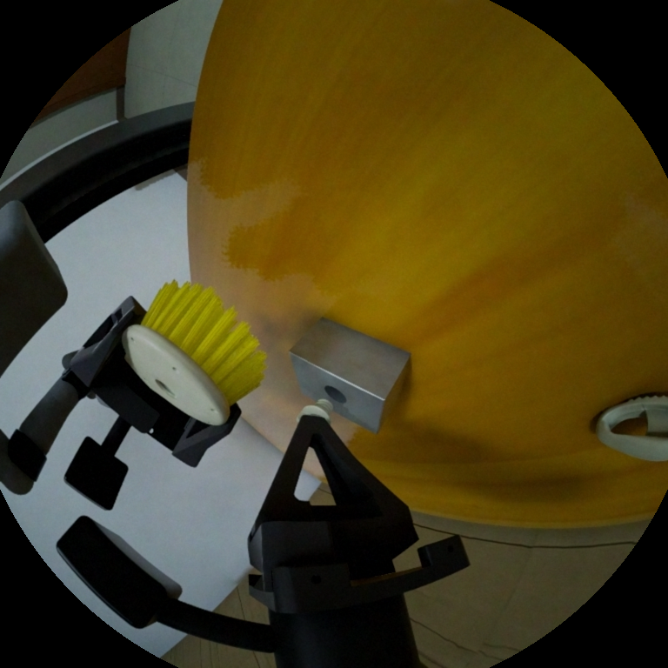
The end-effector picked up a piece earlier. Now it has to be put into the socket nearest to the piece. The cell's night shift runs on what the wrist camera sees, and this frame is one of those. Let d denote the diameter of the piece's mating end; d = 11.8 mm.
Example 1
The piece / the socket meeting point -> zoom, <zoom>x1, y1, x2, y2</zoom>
<zoom>290, 360, 390, 460</zoom>
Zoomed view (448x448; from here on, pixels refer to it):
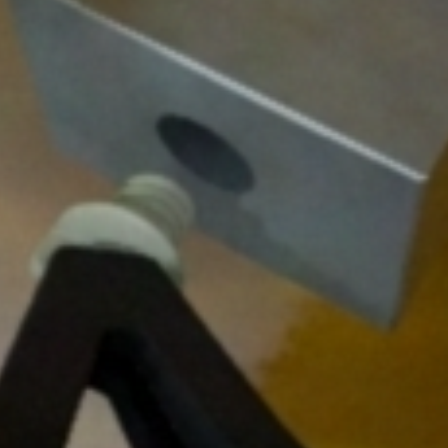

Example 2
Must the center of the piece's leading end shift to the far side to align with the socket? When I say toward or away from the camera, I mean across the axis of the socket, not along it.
No

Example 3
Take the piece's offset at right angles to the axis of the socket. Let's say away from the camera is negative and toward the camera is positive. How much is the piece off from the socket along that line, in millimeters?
-9 mm

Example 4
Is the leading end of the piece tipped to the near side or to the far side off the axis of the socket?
Far side

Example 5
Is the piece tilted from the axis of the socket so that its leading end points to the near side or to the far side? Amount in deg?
Far side, 26°
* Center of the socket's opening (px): (204, 154)
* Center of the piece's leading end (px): (161, 200)
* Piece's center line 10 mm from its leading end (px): (133, 240)
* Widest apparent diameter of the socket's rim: 118 px
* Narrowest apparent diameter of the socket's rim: 46 px
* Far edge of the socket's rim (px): (191, 172)
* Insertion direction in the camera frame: [0.55, -0.62, 0.55]
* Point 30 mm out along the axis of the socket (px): (81, 316)
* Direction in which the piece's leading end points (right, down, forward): [0.38, -0.35, 0.86]
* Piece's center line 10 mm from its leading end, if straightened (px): (122, 251)
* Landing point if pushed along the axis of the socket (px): (185, 168)
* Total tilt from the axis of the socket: 26°
